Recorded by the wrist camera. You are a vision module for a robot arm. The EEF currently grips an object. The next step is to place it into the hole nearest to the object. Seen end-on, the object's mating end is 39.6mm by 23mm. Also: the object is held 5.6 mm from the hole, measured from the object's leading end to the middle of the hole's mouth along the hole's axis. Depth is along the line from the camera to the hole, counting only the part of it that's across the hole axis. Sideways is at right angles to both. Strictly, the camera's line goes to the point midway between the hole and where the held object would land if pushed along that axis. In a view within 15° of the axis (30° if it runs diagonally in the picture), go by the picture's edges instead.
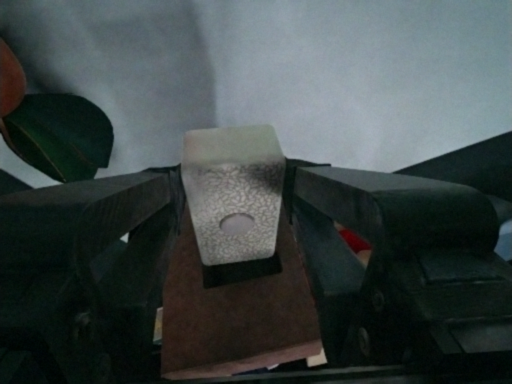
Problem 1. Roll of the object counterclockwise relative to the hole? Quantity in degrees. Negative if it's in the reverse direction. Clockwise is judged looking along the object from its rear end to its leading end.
-1
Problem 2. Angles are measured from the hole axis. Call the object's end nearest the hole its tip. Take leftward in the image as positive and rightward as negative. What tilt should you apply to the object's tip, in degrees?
-8°
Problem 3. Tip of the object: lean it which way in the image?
Right
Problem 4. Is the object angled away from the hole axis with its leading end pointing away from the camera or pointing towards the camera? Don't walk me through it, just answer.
towards
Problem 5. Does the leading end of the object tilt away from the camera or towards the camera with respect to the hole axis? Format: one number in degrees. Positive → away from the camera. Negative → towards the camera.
-2
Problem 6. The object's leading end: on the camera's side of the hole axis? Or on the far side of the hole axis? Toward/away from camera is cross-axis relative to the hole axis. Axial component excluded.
far side
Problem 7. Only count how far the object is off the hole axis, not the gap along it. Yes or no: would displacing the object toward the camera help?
Yes
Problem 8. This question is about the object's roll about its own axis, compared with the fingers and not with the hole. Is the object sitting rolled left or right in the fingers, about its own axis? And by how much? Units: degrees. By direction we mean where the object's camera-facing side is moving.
5° right
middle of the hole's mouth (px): (240, 257)
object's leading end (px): (236, 244)
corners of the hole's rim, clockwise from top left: (200, 244), (272, 228), (283, 272), (203, 289)
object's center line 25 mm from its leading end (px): (234, 218)
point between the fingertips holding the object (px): (234, 165)
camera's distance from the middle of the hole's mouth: 16.6 cm
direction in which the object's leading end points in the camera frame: [0.00, 0.67, 0.74]
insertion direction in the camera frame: [0.12, 0.60, 0.79]
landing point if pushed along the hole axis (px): (238, 248)
